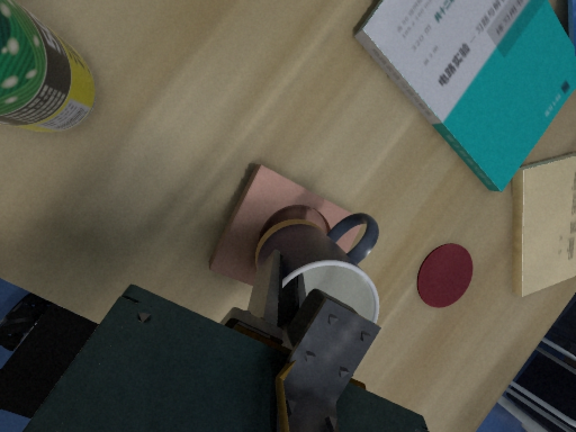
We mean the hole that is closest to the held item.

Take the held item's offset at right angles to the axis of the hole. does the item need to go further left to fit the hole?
no
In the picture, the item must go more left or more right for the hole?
More right
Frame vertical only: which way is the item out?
Toward the bottom
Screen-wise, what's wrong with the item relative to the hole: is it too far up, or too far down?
It's too far down on the screen.
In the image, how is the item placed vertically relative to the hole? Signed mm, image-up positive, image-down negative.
-11.5 mm
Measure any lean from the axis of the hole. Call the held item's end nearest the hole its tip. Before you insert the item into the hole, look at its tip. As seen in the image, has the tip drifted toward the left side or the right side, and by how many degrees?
The right side, 6 degrees
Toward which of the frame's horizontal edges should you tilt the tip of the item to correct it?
Toward the bottom edge
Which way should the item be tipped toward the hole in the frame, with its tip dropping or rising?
dropping
